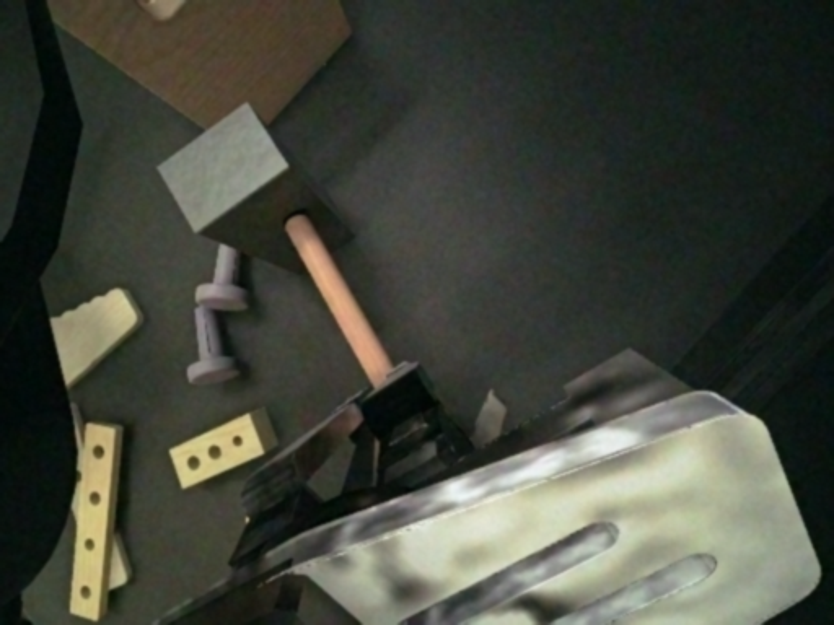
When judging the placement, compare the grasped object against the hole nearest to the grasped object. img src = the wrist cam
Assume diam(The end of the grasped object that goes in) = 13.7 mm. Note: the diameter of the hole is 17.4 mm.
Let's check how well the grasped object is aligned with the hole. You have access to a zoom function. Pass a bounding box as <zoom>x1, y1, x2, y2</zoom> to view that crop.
<zoom>210, 160, 380, 330</zoom>
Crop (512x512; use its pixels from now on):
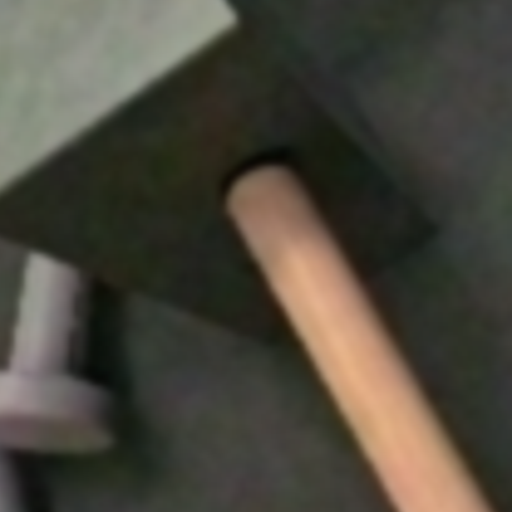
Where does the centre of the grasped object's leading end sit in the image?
(260, 186)
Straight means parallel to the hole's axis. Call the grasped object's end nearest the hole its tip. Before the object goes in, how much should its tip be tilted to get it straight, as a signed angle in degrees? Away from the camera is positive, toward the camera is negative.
-2.5°
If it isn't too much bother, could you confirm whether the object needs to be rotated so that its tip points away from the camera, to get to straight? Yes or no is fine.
No
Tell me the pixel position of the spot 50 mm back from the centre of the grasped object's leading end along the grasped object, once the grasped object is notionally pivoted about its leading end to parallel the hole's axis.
(406, 414)
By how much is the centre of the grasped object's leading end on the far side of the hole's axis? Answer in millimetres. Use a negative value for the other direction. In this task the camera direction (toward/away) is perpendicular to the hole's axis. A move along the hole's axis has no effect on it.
-2.1
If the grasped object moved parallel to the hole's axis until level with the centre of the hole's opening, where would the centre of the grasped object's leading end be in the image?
(255, 178)
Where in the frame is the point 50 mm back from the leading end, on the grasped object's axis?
(393, 417)
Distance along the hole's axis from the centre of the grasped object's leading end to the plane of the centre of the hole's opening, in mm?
2.0 mm
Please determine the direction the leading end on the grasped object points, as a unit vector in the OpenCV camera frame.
[-0.51, -0.84, 0.18]
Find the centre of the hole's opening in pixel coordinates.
(265, 179)
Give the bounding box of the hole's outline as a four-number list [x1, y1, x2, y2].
[220, 146, 309, 210]
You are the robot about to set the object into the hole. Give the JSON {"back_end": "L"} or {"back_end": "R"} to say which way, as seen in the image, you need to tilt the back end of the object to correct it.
{"back_end": "R"}
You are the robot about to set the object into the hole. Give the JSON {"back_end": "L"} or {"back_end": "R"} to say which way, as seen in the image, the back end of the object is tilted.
{"back_end": "L"}
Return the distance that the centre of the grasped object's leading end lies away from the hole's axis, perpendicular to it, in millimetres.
2.6 mm
